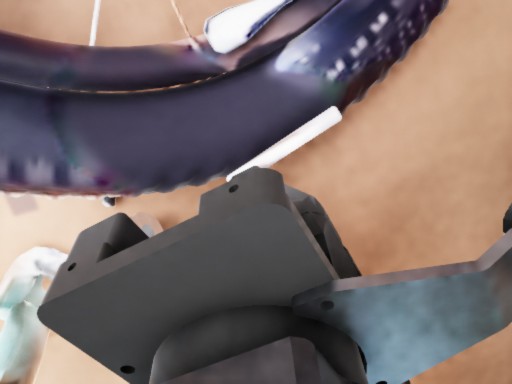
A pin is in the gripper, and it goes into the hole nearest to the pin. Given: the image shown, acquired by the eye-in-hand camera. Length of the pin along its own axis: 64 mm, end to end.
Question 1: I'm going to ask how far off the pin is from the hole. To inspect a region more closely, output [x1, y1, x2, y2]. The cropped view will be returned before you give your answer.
[90, 90, 280, 280]
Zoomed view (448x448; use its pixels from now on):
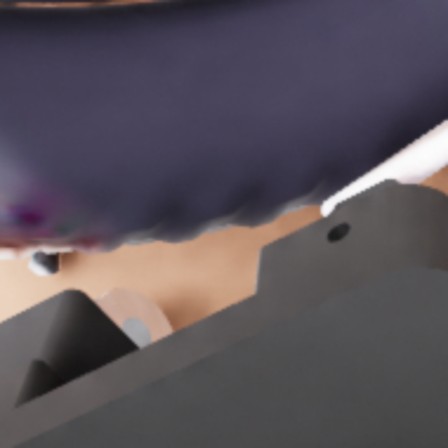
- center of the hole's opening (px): (137, 334)
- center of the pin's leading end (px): (330, 218)
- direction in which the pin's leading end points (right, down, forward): [-0.79, 0.49, 0.38]
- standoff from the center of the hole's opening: 6.57 cm
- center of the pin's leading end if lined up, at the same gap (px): (335, 215)
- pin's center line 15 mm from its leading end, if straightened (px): (384, 186)
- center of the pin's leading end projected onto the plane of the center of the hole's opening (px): (129, 338)
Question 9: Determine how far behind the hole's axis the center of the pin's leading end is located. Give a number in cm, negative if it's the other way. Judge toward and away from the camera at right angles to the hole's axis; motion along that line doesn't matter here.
-0.30
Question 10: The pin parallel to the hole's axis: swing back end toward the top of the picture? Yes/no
no
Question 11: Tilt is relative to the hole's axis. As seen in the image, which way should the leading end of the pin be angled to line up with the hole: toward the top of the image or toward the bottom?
top
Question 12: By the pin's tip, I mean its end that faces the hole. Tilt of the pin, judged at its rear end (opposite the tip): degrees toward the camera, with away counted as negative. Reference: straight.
-4°
